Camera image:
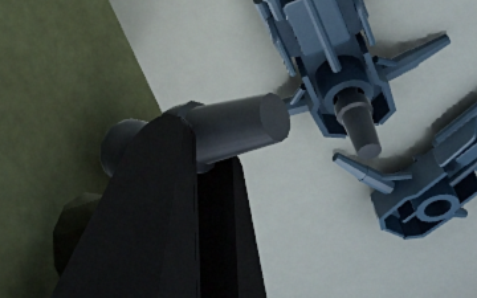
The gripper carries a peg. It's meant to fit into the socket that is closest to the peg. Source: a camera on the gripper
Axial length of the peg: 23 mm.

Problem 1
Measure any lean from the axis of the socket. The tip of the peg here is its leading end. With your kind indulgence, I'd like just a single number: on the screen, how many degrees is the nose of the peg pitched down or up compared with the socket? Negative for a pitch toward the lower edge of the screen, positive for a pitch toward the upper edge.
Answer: +5°

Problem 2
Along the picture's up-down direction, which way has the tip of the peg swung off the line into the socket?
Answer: Upward

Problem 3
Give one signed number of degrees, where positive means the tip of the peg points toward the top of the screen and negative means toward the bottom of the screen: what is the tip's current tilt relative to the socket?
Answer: 5

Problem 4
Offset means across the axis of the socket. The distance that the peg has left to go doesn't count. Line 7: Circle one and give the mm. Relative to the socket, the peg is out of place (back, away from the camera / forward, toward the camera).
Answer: Back, away from the camera, 2.7 mm

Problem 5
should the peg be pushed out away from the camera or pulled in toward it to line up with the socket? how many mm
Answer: pulled in toward the camera, 2.7 mm

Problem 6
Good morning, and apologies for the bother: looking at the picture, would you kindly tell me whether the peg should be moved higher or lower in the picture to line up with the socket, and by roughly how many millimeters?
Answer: Lower, by 9.4 mm

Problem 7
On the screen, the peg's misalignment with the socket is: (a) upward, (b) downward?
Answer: (a) upward

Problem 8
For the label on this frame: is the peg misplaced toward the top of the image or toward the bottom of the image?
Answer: Top
